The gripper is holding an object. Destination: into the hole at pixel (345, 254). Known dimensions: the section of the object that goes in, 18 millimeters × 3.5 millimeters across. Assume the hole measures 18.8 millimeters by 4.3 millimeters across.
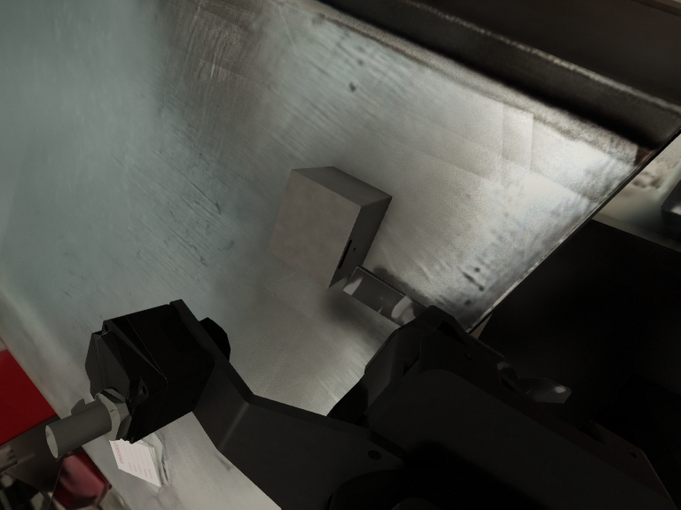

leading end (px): [349, 276]
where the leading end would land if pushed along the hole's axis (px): [338, 269]
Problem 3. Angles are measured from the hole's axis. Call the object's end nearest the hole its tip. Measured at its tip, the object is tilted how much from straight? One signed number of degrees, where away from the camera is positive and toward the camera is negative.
-15°
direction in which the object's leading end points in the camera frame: [-0.85, -0.53, 0.05]
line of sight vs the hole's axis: 73°
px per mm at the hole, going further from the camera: 0.5
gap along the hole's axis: 7.6 mm
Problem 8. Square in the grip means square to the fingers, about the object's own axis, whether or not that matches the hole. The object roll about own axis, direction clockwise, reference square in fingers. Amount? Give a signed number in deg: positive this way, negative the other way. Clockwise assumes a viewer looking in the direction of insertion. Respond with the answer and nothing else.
1
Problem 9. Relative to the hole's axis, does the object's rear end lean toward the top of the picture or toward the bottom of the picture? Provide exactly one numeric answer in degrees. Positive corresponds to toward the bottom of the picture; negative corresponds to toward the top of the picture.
1
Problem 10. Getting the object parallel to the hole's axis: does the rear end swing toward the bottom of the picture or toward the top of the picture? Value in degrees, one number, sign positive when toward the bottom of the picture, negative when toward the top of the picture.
-1
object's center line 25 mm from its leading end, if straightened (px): [389, 301]
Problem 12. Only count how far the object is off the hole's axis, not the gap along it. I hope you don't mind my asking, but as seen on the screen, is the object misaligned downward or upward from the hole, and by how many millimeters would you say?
Downward, 8.9 mm
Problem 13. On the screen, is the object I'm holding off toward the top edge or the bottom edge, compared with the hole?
bottom
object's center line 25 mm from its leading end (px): [389, 301]
